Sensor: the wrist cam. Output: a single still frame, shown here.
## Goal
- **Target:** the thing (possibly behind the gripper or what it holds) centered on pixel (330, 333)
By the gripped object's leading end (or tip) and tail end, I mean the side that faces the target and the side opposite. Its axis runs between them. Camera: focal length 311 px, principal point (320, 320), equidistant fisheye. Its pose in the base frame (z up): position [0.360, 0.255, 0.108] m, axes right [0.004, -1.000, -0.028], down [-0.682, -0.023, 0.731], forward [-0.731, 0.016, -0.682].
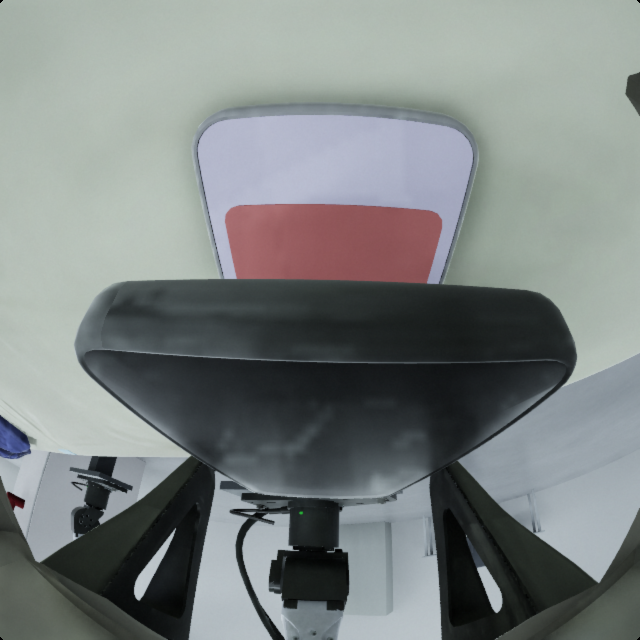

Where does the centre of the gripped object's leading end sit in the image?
(323, 447)
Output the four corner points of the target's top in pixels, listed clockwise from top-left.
(182, 117), (489, 126), (389, 421), (261, 418)
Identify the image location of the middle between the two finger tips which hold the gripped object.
(323, 466)
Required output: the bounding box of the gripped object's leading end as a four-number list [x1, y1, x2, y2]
[77, 277, 577, 479]
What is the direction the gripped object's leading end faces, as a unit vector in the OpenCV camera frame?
[0.03, -0.79, 0.61]
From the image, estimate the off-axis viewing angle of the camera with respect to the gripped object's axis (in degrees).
76
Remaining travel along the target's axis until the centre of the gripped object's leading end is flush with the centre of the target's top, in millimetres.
42.7 mm
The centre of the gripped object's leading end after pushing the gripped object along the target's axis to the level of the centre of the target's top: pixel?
(325, 346)
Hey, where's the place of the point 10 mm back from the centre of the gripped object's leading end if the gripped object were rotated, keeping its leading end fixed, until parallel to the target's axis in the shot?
(322, 475)
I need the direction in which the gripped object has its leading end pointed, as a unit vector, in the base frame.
[0.09, 0.00, -1.00]
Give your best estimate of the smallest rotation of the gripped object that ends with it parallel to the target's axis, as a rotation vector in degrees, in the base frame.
[0, 5, 0]
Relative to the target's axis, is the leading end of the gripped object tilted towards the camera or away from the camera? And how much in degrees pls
5° towards
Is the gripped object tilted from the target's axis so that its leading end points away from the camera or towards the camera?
towards
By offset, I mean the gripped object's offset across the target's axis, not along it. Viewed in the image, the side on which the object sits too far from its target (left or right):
Left
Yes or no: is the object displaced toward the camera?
No
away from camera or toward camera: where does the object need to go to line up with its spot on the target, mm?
toward camera, 8.2 mm
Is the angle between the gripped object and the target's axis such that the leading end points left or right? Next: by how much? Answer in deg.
0°
